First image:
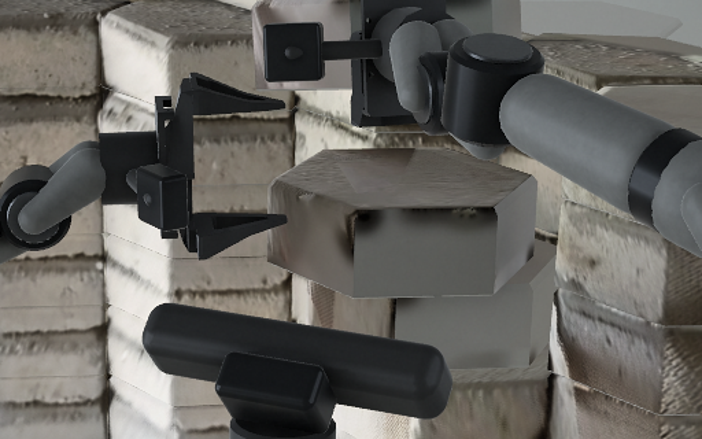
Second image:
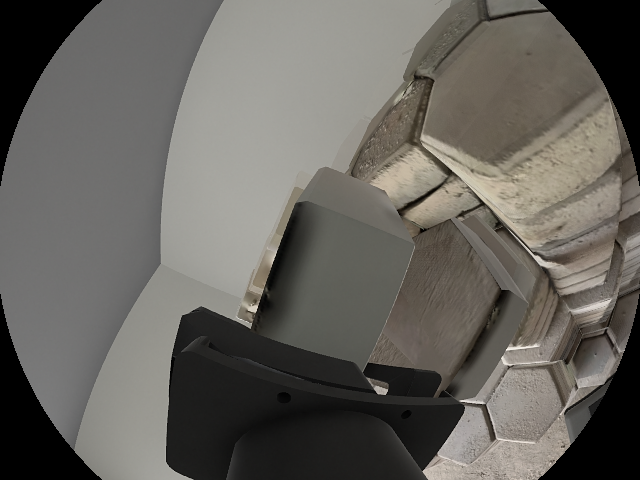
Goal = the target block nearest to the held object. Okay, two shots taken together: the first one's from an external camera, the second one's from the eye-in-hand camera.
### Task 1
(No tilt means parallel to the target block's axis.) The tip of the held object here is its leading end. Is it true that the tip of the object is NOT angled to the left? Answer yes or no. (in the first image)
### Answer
yes
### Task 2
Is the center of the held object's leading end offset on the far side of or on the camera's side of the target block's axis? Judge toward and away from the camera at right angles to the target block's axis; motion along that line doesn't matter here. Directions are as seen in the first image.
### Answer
Far side
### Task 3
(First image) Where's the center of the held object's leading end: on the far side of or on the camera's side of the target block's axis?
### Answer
Far side
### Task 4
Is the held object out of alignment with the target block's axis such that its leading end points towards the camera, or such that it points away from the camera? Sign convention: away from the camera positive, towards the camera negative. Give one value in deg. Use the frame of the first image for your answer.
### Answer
-11
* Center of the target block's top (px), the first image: (404, 176)
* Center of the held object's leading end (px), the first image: (391, 83)
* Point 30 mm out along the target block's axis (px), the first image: (406, 141)
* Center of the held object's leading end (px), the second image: (349, 296)
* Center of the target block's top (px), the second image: (412, 306)
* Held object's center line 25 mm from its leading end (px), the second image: (325, 288)
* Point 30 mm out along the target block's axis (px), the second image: (393, 300)
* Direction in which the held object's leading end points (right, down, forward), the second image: [0.93, 0.35, 0.07]
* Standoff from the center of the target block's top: 77.3 mm
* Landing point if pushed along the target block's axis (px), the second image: (404, 313)
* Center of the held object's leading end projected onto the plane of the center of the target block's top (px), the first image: (388, 174)
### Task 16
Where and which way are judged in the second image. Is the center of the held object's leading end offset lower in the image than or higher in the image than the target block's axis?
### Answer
Lower
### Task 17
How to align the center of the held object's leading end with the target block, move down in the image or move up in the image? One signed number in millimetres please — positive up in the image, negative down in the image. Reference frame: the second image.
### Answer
+10.5
